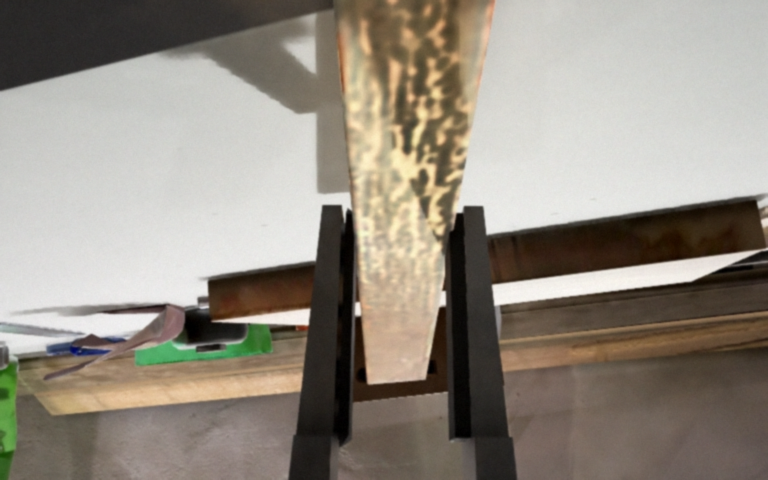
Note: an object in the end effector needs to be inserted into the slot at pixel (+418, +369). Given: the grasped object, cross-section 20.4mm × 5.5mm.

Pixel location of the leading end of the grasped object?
(395,374)

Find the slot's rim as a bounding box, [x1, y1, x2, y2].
[399, 359, 437, 379]

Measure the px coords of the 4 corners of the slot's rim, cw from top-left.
(399,363), (435,359), (437,375), (401,379)

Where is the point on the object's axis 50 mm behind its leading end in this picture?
(398,321)

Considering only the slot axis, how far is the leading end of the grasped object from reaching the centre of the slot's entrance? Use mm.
Unclear from nearly end-on: roughly 185 to 232 mm. A side view would settle it.

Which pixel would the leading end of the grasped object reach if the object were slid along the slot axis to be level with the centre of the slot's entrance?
(393,363)

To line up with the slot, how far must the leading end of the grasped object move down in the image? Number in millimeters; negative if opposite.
4.0

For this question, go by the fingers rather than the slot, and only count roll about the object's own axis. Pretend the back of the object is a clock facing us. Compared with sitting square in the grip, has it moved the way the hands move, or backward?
It has moved backward, 6°.

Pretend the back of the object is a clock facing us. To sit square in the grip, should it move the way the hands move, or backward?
It should move the way the hands move, 6°.

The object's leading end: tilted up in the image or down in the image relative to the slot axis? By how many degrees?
down, 19 degrees

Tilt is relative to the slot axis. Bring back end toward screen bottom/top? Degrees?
Toward screen bottom, 19°

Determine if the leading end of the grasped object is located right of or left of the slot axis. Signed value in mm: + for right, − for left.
-17.1

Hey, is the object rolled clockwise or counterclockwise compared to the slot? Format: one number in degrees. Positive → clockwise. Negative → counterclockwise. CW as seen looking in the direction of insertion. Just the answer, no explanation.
1
